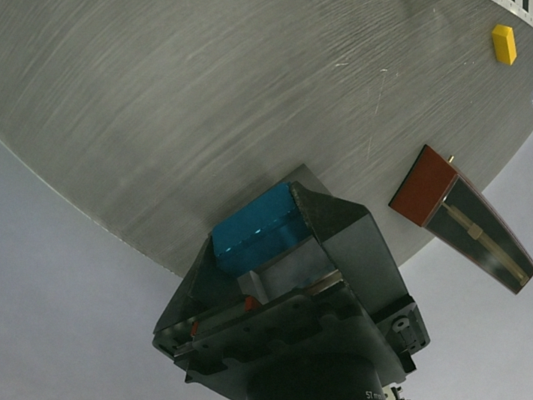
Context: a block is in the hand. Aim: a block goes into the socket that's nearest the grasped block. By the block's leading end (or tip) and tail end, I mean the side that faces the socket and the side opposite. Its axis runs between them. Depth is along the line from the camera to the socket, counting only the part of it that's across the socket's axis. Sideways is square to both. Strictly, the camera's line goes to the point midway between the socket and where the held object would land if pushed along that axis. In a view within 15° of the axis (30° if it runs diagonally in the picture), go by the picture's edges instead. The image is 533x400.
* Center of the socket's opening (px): [294, 260]
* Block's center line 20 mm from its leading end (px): [253, 222]
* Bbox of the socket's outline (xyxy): [248, 216, 347, 306]
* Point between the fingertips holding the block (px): [262, 225]
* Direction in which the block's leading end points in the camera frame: [0.54, 0.60, 0.60]
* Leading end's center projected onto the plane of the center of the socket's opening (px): [283, 250]
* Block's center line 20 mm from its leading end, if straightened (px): [253, 223]
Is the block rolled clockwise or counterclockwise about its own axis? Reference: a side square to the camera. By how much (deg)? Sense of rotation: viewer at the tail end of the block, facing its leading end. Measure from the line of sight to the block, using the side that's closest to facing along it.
Clockwise, 21°
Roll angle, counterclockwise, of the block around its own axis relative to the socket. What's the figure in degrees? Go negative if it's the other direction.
-6
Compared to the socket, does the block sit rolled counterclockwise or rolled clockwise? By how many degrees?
Clockwise, 6°
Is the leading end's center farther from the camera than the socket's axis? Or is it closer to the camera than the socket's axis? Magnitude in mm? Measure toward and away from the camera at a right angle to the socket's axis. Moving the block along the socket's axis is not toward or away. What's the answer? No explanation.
Farther, 13.2 mm
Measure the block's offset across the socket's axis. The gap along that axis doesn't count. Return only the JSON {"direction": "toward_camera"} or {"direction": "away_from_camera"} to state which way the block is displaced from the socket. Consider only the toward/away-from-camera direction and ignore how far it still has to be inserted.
{"direction": "away_from_camera"}
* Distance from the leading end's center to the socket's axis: 13.2 mm
